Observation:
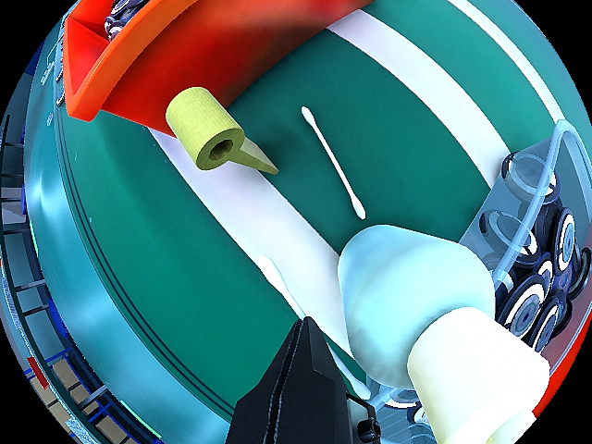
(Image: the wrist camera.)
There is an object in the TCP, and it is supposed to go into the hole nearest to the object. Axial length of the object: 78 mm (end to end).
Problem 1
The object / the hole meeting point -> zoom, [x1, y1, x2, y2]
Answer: [90, 60, 360, 330]
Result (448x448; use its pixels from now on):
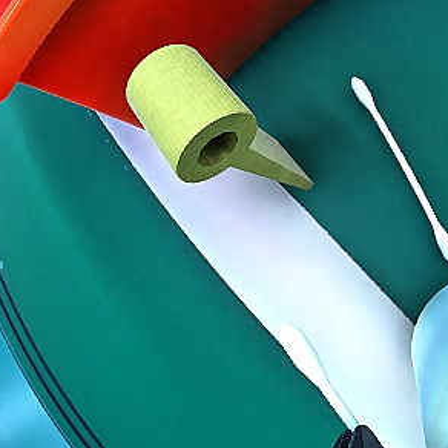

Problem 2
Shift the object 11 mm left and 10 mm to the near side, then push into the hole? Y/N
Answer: No. That move goes the wrong way. Tilt the object's back end 6 deg right, pivoting on its leading end. Move the object 11 mm right and 10 mm to the near side. Then slide it straight in.
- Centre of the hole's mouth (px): (218, 149)
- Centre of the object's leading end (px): (282, 323)
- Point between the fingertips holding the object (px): (362, 425)
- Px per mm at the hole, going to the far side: 2.5
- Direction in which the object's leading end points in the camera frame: [-0.55, -0.83, 0.04]
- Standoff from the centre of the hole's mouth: 33 mm
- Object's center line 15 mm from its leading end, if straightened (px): (330, 380)
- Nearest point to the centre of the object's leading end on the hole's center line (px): (326, 285)
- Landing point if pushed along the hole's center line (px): (189, 200)
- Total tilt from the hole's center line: 6 deg
